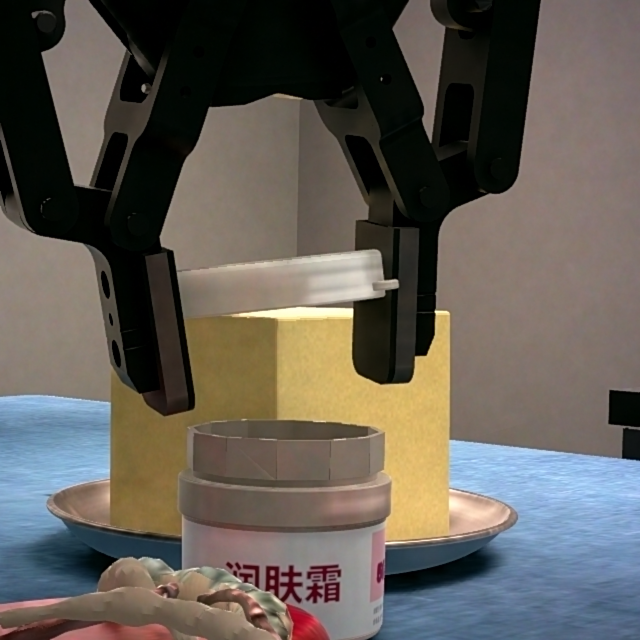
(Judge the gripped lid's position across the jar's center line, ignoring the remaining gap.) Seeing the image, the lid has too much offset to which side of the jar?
The left
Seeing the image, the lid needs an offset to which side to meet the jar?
The right
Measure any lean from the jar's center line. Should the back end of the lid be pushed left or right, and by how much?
Right, 7°
